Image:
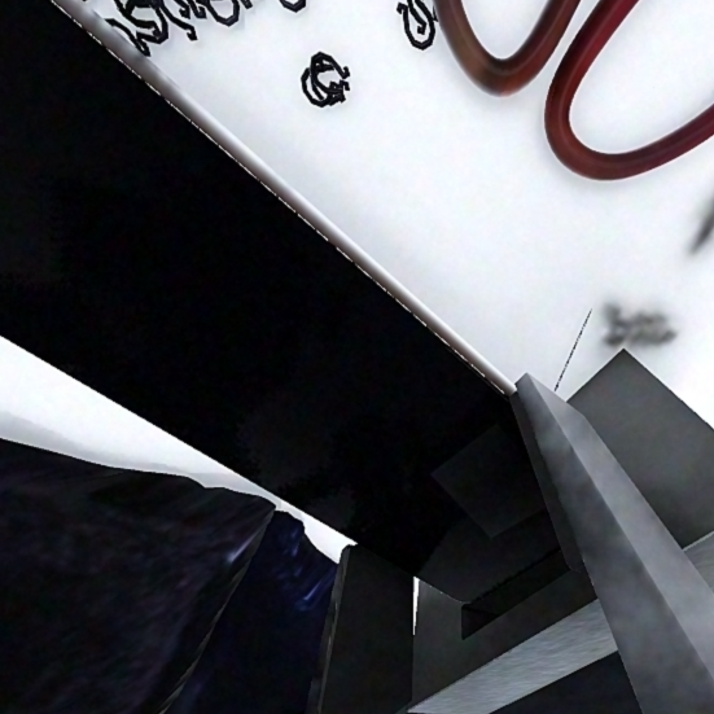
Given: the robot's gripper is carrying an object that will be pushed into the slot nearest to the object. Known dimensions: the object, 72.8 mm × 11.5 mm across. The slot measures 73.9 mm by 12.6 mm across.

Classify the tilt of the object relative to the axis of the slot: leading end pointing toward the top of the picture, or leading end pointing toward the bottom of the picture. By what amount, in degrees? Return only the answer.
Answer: Down, 10.3°
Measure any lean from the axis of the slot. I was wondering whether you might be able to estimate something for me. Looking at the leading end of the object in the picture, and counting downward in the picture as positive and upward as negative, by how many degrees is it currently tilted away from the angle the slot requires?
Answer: +10.3°
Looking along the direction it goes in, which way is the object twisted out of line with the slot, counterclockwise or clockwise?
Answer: It's twisted 1.8° clockwise out of line.
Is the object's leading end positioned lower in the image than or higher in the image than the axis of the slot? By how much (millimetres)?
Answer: Higher, 11 mm
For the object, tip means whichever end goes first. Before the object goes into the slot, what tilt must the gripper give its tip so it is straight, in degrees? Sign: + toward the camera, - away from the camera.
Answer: -6.3°
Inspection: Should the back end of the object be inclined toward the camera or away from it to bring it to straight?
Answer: The back end should be inclined 6.3° toward the camera.
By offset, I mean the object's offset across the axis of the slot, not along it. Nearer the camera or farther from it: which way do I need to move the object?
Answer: Farther from it.
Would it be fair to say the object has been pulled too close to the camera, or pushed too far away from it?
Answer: pulled
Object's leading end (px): (539, 549)
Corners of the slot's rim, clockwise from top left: (461, 606), (596, 508), (612, 542), (461, 641)
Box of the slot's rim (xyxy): [461, 508, 612, 641]
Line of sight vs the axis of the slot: 47.3°
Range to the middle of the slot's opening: 12.8 cm
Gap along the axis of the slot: 6 mm
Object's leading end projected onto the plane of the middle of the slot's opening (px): (550, 554)
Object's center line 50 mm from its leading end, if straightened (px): (410, 495)
